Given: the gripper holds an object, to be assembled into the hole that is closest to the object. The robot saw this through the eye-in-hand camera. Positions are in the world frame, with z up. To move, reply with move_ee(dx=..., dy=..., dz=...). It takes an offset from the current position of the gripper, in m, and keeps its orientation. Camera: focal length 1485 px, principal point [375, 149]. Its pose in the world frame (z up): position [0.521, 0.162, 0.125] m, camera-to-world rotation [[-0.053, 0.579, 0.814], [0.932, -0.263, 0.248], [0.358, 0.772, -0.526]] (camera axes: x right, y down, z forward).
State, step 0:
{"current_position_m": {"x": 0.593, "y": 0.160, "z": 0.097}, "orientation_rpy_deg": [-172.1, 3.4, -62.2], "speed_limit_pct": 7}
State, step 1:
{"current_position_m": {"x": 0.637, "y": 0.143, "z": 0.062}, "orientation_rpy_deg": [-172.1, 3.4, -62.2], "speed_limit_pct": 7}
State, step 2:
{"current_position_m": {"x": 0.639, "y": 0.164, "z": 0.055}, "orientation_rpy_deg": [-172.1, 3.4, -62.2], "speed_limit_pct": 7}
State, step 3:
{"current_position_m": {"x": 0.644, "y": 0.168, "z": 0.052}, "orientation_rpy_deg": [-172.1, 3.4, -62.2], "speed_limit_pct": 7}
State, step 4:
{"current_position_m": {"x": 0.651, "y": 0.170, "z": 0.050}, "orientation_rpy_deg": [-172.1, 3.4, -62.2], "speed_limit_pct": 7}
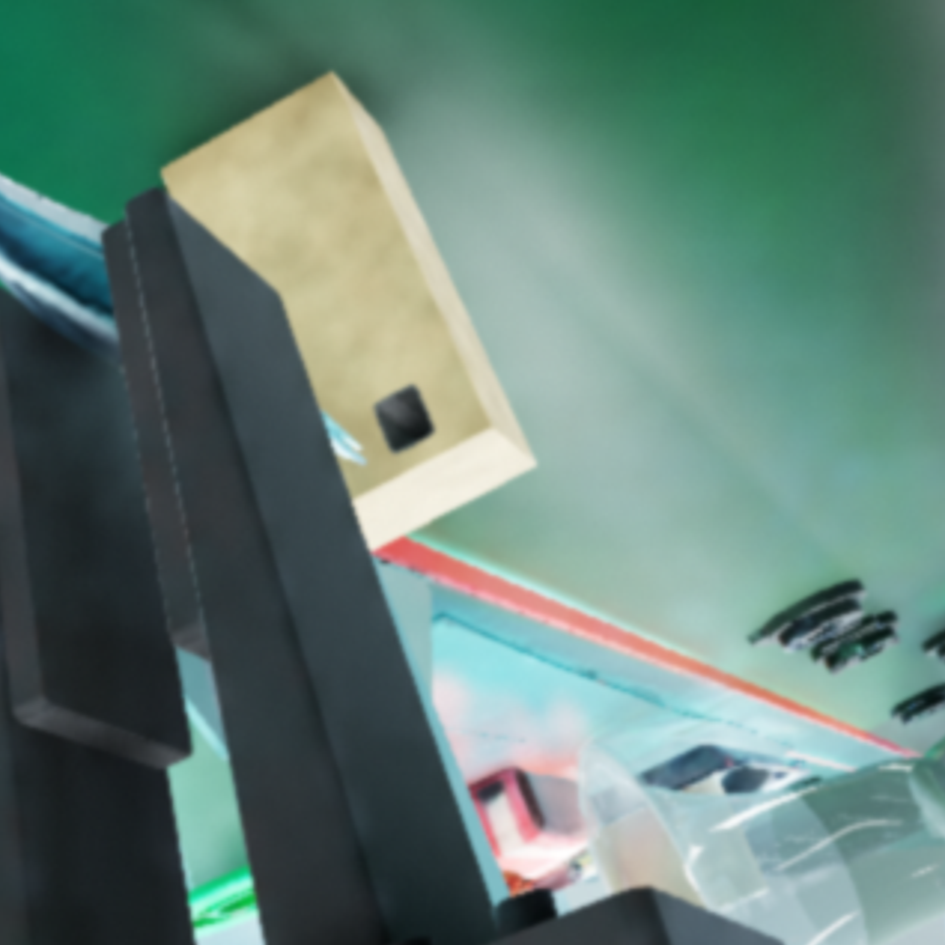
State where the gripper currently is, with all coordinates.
{"x": 0.651, "y": 0.170, "z": 0.050}

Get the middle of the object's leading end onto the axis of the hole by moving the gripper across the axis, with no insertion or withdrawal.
move_ee(dx=-0.003, dy=0.006, dz=-0.002)
